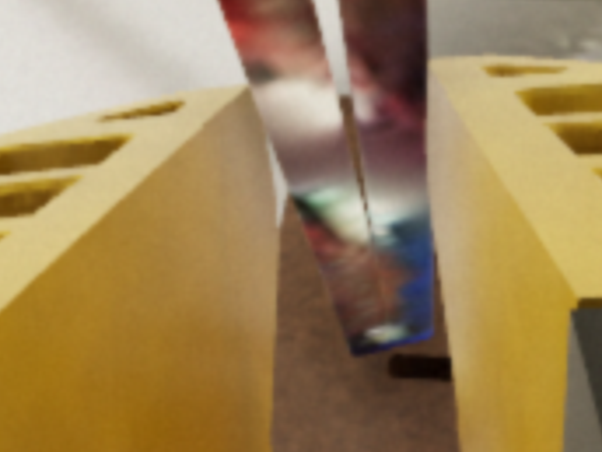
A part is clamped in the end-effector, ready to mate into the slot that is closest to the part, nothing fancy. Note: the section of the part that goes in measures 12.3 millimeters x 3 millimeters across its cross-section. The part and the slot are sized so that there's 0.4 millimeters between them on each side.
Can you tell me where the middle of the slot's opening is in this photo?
[437, 368]
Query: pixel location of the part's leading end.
[390, 337]
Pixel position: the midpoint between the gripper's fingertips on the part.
[353, 151]
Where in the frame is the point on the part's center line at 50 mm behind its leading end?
[357, 168]
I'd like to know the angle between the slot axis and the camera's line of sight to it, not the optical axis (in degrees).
35 deg
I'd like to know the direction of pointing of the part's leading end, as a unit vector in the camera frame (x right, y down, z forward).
[0.08, 0.31, 0.95]
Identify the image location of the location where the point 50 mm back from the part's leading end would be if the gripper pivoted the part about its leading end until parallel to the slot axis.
[352, 26]
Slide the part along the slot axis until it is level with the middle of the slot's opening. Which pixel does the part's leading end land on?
[393, 359]
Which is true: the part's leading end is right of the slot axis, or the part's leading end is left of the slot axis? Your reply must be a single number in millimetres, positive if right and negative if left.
-6
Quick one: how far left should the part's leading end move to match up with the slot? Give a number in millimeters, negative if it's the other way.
-6
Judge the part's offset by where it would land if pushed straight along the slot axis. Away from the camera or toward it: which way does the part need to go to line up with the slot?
toward
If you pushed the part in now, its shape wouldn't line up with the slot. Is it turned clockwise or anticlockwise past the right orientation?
It's turned anticlockwise past it.
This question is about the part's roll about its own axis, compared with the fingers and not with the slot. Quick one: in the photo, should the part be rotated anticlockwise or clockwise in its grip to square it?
It should be rotated clockwise in its grip.
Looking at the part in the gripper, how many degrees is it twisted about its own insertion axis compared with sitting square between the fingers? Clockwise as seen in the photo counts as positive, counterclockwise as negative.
-10°
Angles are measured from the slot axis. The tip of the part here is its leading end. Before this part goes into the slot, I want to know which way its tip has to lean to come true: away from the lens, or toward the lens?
Toward the lens
